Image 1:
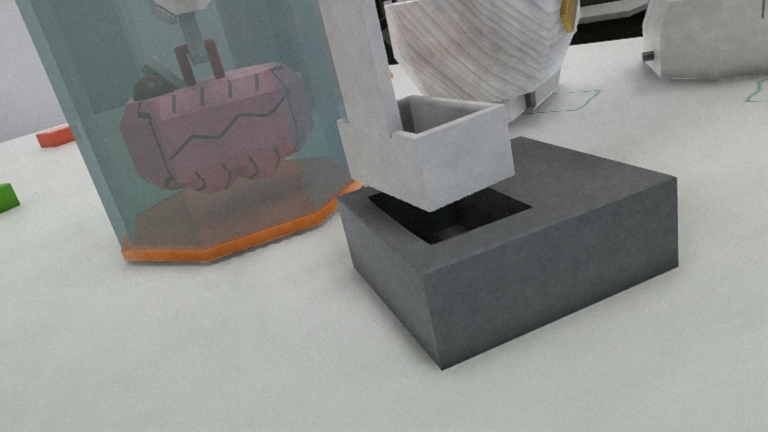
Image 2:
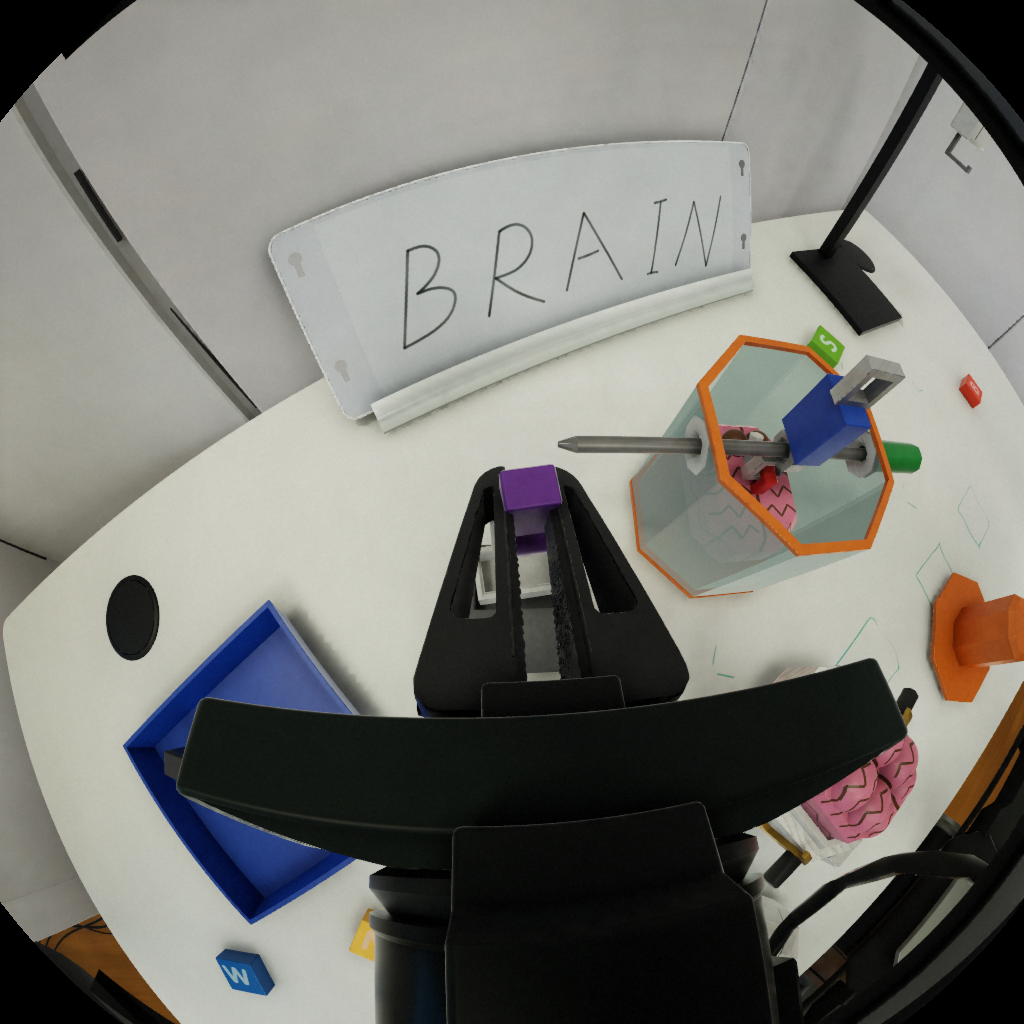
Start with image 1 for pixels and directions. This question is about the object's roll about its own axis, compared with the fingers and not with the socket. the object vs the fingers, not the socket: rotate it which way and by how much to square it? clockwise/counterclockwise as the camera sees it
clockwise, 7°

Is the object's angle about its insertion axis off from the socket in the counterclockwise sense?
Yes.

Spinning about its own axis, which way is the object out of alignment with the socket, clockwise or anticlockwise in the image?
It's out anticlockwise.

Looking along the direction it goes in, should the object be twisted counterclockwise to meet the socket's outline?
No.

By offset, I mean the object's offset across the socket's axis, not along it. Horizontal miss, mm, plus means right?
-2 mm

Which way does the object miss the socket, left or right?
left
